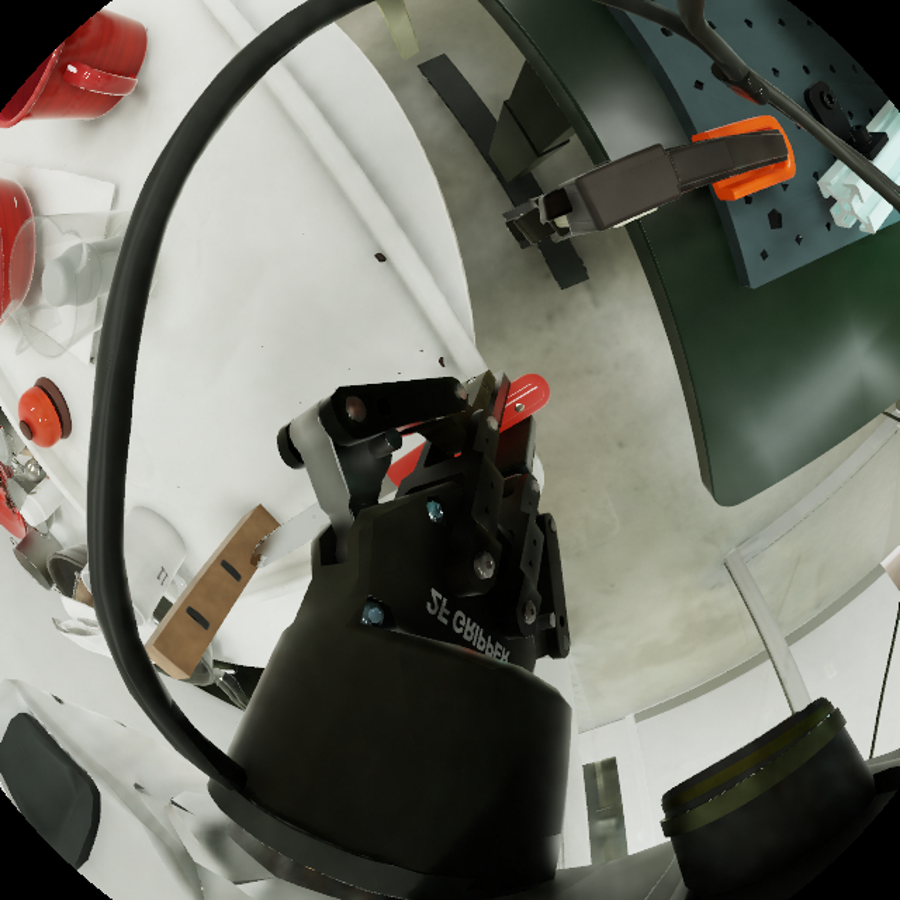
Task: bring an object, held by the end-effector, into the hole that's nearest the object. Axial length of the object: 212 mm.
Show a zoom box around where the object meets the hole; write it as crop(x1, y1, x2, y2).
crop(160, 490, 310, 640)
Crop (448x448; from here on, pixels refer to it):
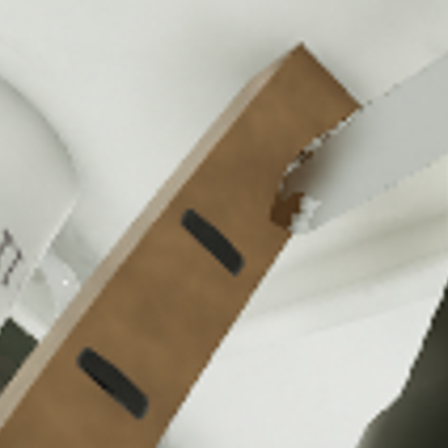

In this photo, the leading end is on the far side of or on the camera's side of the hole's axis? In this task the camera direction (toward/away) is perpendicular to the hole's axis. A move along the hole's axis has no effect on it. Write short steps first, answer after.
Leading end at (274, 222), hole at (213, 240)
Gap along the axis ≈ 23.4 mm
Pushed straight in, it lands at (226, 249)
Its miss has a component of 6.4 px away from the camera
Scale that way ≈ 3.35 px/mm
Offset = 6.4 / 3.35 = 1.9 mm
Answer: Far side

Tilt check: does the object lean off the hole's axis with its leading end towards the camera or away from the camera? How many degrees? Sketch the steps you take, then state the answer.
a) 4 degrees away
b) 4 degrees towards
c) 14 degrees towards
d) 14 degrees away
Leading end at (274, 222)
50 mm back along its center line: (409, 136)
If it were straight, that would be at (401, 148)
The difference has a component of 13.7 px away from the camera
At about 3.59 px/mm, that's 13.7 / 3.59 = 3.8 mm
Its tail end leans asin(3.8 / 50) = 4° that way, so its leading end points towards the camera
Answer: b

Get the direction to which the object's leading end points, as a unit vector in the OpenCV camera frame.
[-0.82, 0.51, 0.27]

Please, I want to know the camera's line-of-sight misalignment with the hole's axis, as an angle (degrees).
33 degrees

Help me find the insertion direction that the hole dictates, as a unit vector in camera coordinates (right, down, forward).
[-0.81, 0.47, 0.34]

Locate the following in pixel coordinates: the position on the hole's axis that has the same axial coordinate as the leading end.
(260, 212)

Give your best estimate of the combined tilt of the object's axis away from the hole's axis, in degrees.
5 degrees
